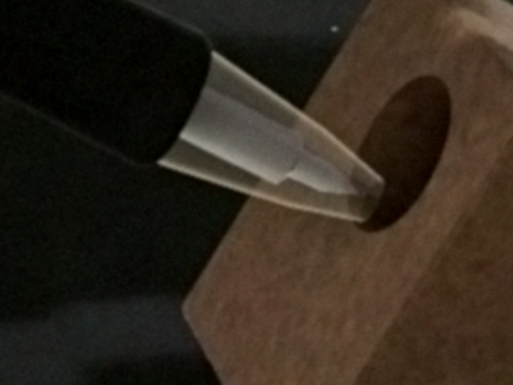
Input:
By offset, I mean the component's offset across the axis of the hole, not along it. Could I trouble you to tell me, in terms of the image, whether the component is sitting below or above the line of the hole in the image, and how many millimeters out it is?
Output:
Below, 4.2 mm

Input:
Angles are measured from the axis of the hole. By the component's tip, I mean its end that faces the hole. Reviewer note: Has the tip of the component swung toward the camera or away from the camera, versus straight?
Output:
The tip has swung 9.6° toward the camera.

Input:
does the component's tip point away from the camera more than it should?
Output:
no

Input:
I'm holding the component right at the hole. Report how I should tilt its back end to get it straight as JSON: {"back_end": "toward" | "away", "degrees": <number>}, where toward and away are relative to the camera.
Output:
{"back_end": "toward", "degrees": 9.6}

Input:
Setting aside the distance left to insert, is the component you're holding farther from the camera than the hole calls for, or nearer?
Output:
Nearer

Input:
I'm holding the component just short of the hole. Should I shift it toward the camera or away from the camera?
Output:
I should shift it away from the camera.
